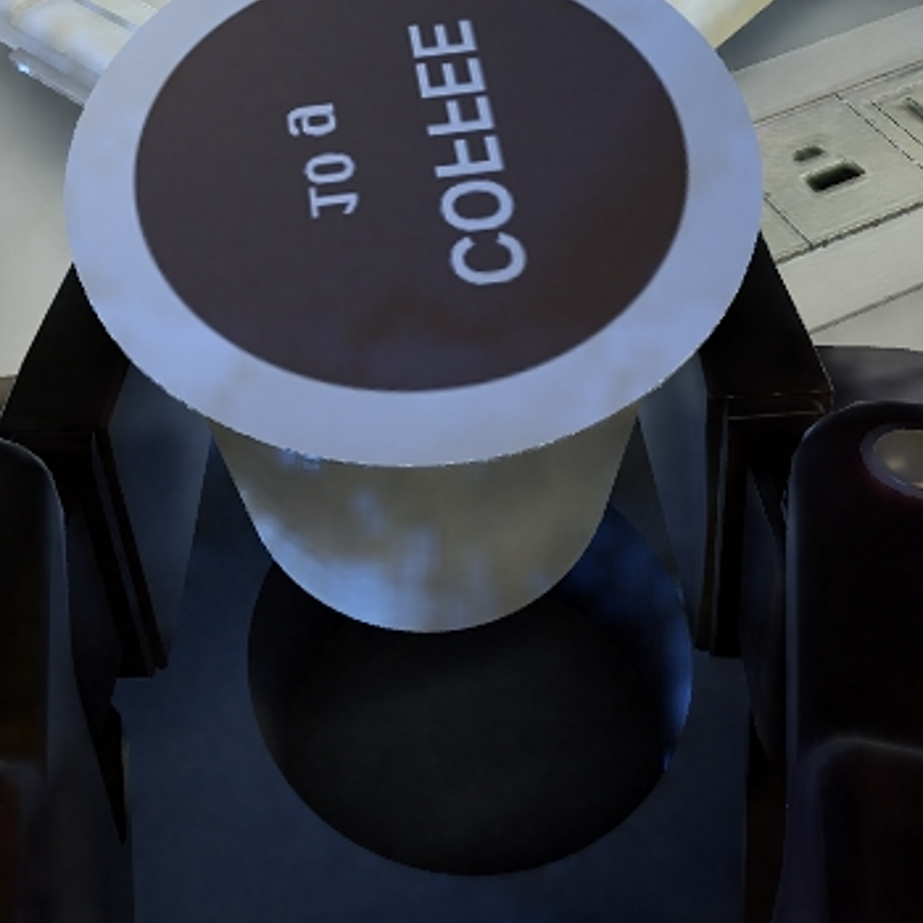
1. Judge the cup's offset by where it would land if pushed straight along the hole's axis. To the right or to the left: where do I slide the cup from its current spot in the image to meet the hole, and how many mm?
To the right, 3 mm
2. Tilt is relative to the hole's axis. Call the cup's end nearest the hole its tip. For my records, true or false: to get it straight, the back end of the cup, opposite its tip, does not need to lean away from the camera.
False
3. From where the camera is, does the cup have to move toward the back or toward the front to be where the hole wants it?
front
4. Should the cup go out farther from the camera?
No
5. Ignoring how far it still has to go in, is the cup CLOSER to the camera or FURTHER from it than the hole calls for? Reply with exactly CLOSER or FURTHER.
FURTHER
